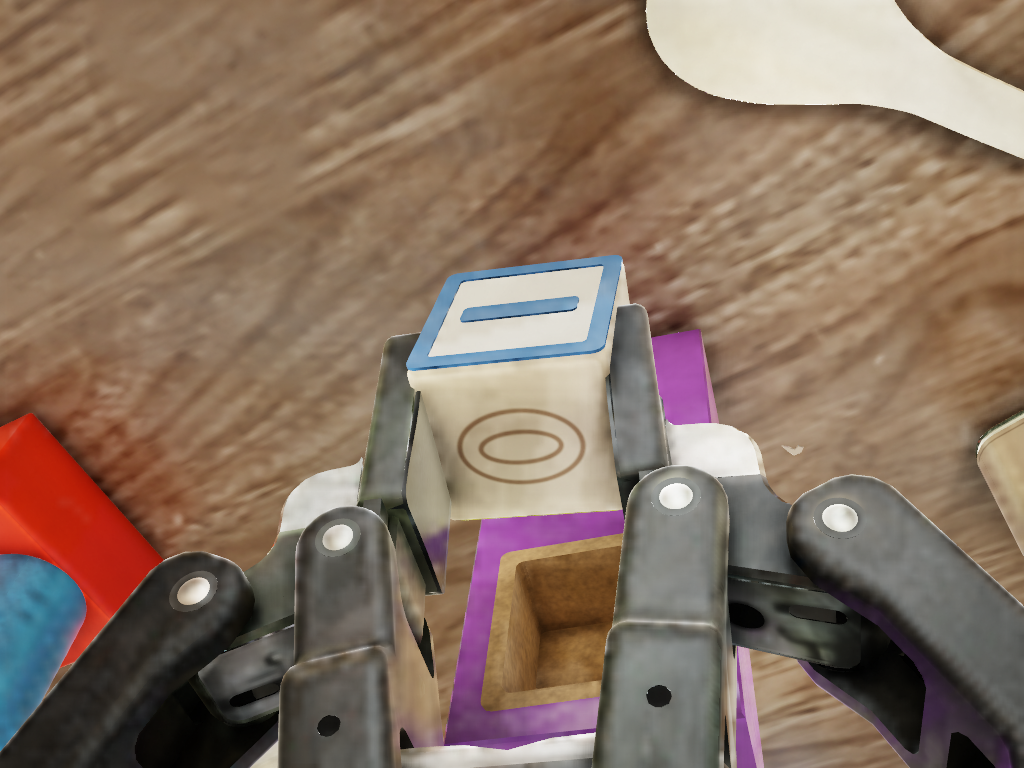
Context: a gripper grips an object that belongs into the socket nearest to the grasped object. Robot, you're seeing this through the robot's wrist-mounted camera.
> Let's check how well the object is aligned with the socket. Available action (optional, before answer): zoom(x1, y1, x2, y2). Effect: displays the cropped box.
zoom(300, 208, 860, 768)
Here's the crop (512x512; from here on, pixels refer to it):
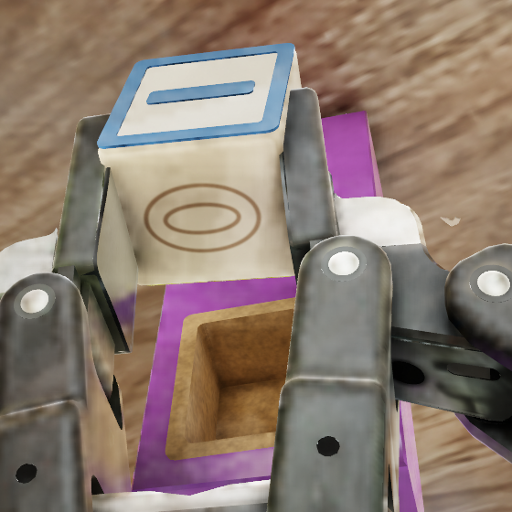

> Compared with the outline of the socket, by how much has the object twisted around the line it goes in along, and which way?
Clockwise, 5°.

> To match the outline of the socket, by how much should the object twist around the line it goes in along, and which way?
Anticlockwise, 5°.

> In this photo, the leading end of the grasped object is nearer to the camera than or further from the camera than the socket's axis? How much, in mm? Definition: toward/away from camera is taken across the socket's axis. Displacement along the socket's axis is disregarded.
11.2 mm further

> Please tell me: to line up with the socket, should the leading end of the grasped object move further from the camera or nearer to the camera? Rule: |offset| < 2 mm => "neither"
Nearer

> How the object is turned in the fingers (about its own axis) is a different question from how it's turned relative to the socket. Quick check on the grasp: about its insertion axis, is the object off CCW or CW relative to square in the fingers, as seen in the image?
CW

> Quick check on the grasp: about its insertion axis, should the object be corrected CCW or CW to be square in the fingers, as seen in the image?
CCW

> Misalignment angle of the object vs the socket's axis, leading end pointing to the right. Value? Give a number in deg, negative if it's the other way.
-3

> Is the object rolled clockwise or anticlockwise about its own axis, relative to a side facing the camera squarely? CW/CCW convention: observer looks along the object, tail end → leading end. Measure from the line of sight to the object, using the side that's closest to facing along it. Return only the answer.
Clockwise

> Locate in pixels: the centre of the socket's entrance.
(270, 368)

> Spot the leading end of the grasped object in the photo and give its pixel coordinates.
(229, 233)

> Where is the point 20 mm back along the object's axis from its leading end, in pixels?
(209, 141)

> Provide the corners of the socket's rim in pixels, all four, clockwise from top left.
(198, 321), (348, 300), (356, 424), (183, 443)

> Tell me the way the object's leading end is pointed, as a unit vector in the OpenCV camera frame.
[0.20, 0.84, 0.51]

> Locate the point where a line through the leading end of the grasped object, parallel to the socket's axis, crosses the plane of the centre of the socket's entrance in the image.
(258, 329)
